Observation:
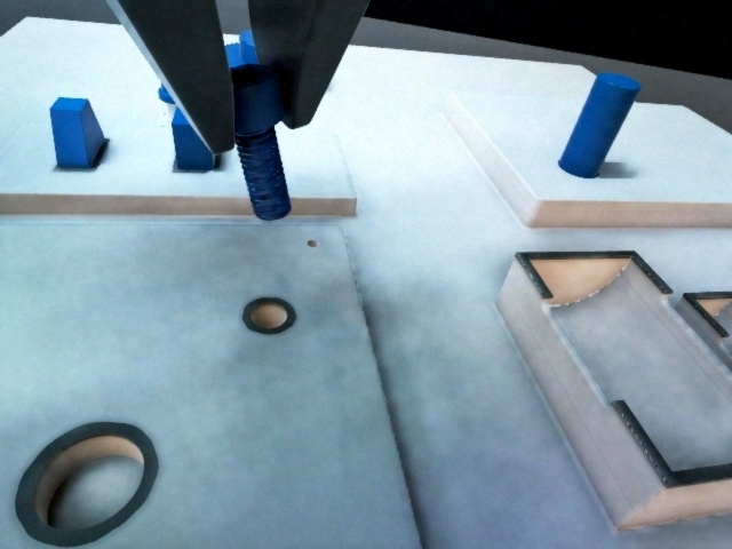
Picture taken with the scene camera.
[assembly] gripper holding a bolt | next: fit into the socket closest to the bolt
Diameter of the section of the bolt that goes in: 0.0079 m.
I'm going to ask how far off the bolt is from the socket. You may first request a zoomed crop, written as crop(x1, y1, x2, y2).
crop(140, 10, 500, 370)
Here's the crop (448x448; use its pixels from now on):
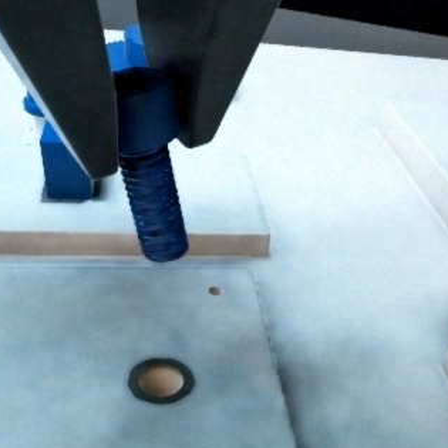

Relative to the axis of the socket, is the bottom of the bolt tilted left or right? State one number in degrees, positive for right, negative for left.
11

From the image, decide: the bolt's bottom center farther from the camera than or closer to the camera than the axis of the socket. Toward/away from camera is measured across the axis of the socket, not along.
Farther

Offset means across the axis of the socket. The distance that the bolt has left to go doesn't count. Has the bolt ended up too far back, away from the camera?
Yes
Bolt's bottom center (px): (165, 249)
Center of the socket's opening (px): (161, 380)
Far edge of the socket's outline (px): (161, 364)
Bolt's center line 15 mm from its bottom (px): (146, 167)
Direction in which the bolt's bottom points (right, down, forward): [0.06, 0.74, 0.66]
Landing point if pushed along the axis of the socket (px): (165, 370)
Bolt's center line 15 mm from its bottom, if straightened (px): (166, 167)
